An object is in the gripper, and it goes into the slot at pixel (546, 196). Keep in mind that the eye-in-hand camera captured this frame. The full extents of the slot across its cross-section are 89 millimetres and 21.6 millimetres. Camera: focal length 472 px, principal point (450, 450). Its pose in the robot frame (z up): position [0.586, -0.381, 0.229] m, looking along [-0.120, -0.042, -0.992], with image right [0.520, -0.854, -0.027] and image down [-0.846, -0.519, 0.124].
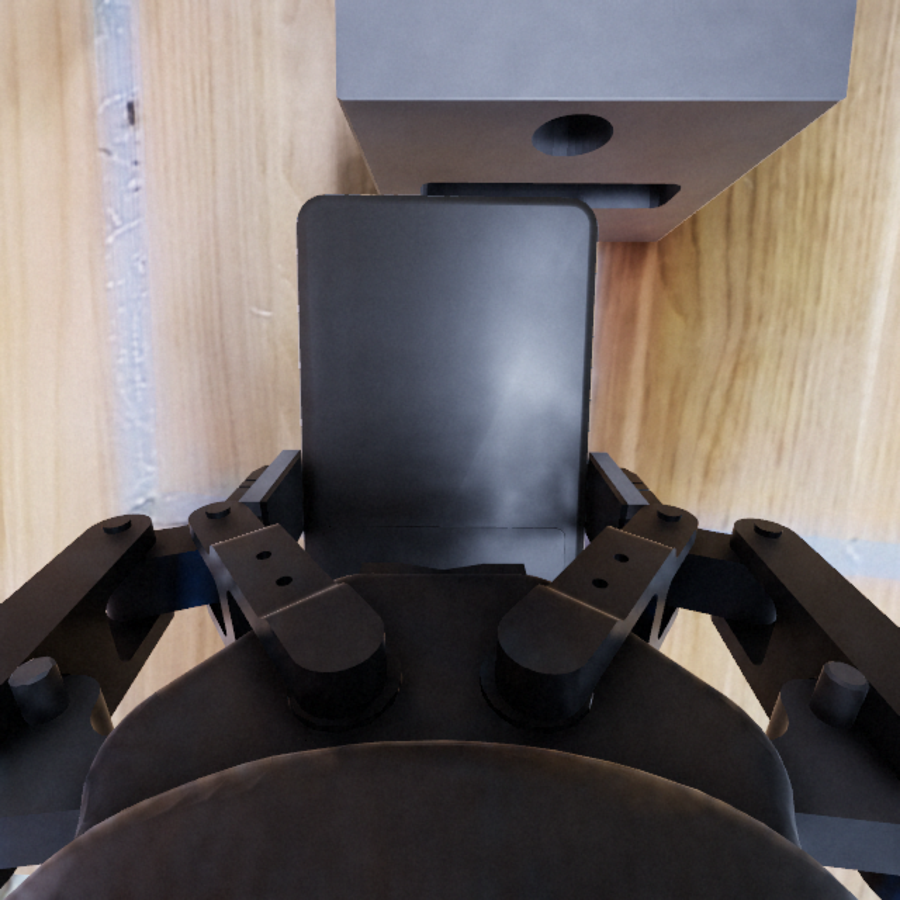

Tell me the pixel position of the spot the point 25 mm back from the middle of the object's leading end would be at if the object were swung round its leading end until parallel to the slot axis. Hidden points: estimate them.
(446, 292)
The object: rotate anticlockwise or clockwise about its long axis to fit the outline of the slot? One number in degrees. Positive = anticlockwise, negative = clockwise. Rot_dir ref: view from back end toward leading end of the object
+2
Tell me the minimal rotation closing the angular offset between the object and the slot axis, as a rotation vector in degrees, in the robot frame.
[0, -1, 0]
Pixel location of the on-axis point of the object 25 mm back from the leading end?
(447, 292)
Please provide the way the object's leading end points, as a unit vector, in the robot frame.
[0.86, 0.51, -0.01]
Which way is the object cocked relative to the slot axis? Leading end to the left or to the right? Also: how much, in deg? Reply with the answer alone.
0°
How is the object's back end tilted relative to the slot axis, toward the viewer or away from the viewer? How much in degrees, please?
1° toward
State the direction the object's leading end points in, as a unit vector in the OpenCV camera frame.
[0.01, -0.99, -0.11]
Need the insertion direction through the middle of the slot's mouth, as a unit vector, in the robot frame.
[0.86, 0.51, 0.00]
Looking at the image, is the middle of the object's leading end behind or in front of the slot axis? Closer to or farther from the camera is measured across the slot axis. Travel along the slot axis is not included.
in front
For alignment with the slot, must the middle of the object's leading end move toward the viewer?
no
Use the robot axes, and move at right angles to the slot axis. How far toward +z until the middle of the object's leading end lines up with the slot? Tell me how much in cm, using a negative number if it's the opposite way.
-3.60
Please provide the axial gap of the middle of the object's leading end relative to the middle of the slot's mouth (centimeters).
1.57
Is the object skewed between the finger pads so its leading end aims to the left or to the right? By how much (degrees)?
0°
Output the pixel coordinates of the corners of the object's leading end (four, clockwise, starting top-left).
(306, 188), (588, 193), (573, 214), (321, 210)
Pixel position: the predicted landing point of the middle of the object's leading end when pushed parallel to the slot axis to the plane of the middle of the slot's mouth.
(448, 143)
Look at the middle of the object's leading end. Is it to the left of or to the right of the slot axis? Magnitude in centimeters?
3.09 cm left
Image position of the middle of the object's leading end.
(447, 202)
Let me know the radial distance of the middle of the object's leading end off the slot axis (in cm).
4.92
